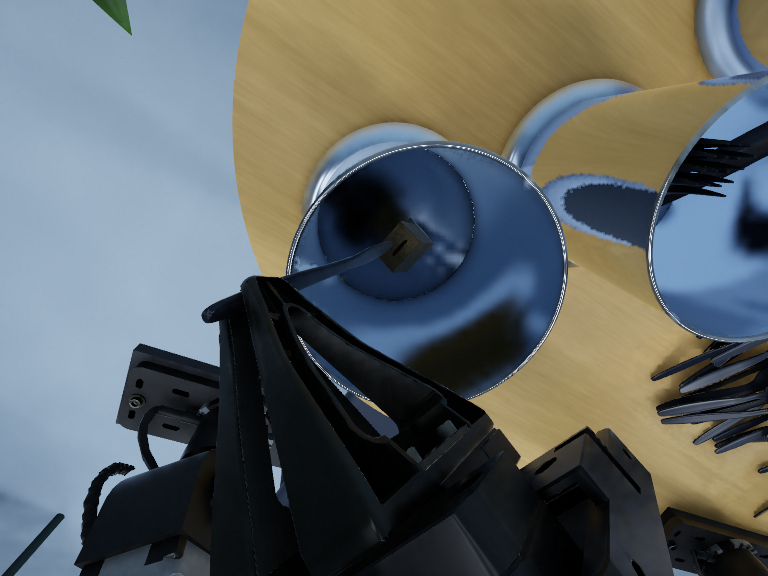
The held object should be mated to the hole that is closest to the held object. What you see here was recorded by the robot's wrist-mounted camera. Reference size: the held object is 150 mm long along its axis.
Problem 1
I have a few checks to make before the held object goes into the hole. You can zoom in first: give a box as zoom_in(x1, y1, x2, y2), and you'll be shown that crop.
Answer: zoom_in(340, 200, 450, 310)
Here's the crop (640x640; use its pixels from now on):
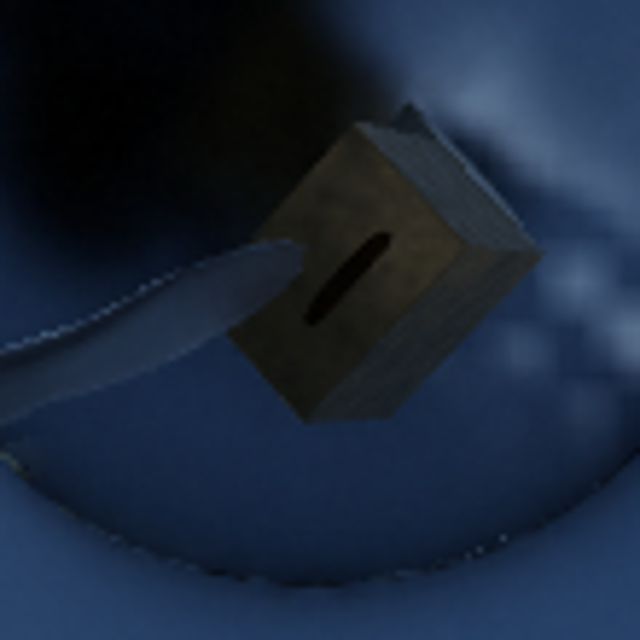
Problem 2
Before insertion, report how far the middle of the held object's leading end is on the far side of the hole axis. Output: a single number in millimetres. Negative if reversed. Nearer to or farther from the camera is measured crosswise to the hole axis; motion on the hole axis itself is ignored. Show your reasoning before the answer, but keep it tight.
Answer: Leading end at (286, 276), hole at (346, 277)
Gap along the axis ≈ 18.8 mm
Pushed straight in, it lands at (359, 282)
Its miss has a component of 14.0 px nearer to the camera
Scale that way ≈ 8.04 px/mm
Offset = 14.0 / 8.04 = 1.7 mm
Final answer: -1.7
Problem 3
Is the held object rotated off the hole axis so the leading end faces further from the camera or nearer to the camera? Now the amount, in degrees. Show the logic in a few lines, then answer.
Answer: Leading end at (286, 276)
50 mm back along its center line: (102, 342)
If it were straight, that would be at (32, 258)
The difference has a component of 70.0 px nearer to the camera
At about 9.97 px/mm, that's 70.0 / 9.97 = 7.0 mm
Its back end leans asin(7.0 / 50) = 8° that way, so its leading end points further from the camera
Final answer: further, 8°
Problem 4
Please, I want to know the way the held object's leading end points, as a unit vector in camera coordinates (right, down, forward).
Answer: [0.33, -0.21, 0.92]
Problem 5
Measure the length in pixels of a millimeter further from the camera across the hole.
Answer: 8.0
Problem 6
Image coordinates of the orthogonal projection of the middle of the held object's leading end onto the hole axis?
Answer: (272, 271)
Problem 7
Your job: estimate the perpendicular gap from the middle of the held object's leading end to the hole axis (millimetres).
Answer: 1.8 mm
